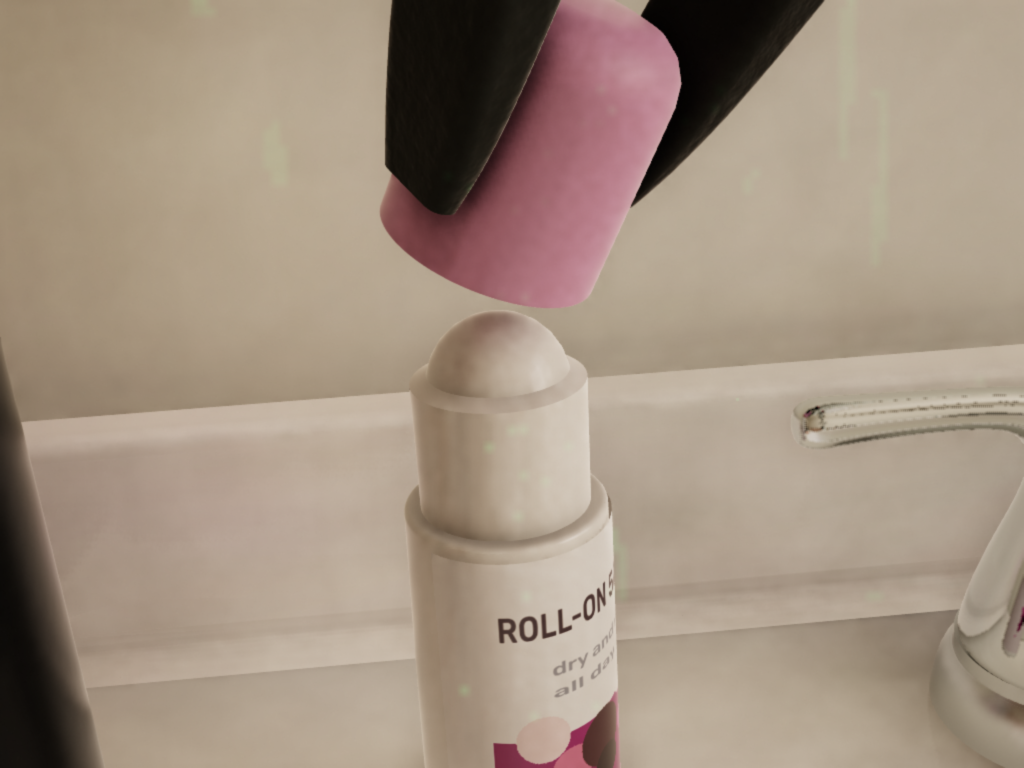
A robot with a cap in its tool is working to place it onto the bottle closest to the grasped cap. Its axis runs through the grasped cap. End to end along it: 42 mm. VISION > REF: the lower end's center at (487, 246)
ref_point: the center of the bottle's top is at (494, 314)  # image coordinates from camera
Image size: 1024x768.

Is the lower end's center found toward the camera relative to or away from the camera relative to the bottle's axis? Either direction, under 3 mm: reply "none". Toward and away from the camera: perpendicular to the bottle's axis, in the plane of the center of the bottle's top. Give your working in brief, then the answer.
Lower end at (487, 246), bottle at (494, 314)
Gap along the axis ≈ 11.7 mm
Pushed straight on, it lands at (491, 315)
Its miss has a component of 0.5 px toward the camera
Scale that way ≈ 1.92 px/mm
Offset = 0.5 / 1.92 = 0.3 mm
Answer: none

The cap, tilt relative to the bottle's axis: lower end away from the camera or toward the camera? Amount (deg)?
Away, 10°

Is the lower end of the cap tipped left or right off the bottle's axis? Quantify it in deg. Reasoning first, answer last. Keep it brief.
Lower end at (487, 246)
30 mm back along its center line: (557, 73)
If it were straight, that would be at (475, 54)
The difference has a component of 80.3 px right
At about 6.64 px/mm, that's 80.3 / 6.64 = 12.1 mm
Its tail end leans asin(12.1 / 30) = 24° that way, so its lower end points left
Answer: Left, 24°

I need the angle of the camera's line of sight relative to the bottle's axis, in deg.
71°

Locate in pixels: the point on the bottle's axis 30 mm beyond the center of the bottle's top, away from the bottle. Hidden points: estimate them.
(483, 132)

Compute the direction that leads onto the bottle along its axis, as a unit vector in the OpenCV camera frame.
[0.05, 0.92, 0.38]

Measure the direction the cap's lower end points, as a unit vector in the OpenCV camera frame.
[-0.36, 0.80, 0.48]

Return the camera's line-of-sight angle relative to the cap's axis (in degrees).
68°

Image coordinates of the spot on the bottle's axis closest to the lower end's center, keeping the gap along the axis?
(490, 246)

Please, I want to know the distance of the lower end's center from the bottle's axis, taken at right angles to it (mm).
0.5 mm
